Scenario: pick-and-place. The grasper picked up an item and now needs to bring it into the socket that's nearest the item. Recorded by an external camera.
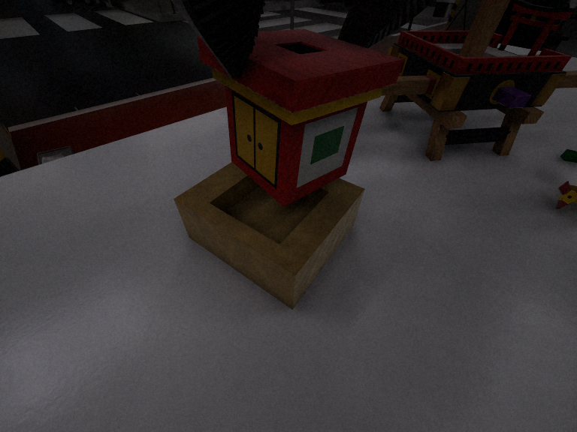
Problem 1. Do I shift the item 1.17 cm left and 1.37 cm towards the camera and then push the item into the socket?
Not yet. Tilt the item's back end 3° left, pivoting on its leading end. Twist it 14° counterclockwise, as seen from its back end. Then make that move, and push it straight in.

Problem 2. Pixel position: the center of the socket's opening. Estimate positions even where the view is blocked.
[270, 197]

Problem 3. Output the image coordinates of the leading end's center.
[288, 168]

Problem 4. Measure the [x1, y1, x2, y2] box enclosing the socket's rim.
[209, 163, 329, 244]

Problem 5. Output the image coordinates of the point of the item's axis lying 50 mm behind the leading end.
[296, 87]

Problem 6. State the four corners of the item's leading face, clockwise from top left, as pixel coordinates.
[230, 161], [292, 139], [346, 174], [283, 207]

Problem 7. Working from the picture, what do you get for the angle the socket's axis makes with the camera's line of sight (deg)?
48°

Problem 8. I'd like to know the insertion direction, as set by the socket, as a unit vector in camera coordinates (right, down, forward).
[-0.03, 0.70, 0.72]

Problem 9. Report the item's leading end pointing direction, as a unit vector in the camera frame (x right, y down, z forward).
[-0.08, 0.70, 0.71]

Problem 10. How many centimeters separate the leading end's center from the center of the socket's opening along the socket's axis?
1.34 cm

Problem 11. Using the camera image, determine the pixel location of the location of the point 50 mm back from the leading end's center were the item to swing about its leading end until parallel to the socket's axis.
[291, 88]

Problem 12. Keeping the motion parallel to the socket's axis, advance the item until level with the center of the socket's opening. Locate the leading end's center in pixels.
[288, 184]
